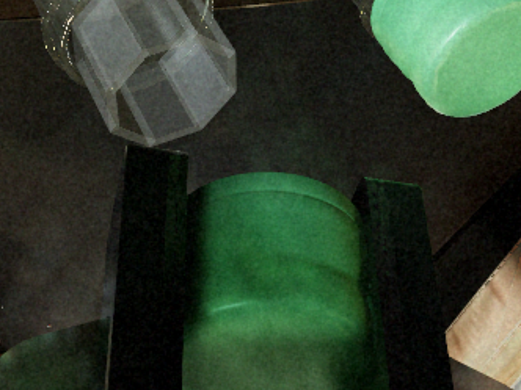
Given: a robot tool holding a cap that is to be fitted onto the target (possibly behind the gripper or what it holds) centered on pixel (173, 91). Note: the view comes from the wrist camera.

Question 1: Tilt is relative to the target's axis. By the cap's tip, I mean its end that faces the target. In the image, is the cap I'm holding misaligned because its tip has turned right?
Yes

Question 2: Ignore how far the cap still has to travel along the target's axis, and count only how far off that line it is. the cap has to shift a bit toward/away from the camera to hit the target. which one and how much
toward, 3.3 mm

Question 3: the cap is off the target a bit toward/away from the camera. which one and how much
away, 3.3 mm

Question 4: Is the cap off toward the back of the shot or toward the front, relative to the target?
Toward the back

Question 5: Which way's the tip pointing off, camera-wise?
Away from the camera.

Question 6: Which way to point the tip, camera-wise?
Toward the camera.

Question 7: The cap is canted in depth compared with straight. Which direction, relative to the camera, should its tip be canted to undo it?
Toward the camera

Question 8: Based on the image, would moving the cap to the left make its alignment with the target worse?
No

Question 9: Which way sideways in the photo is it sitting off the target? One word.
right

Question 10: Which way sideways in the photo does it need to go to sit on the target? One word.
left
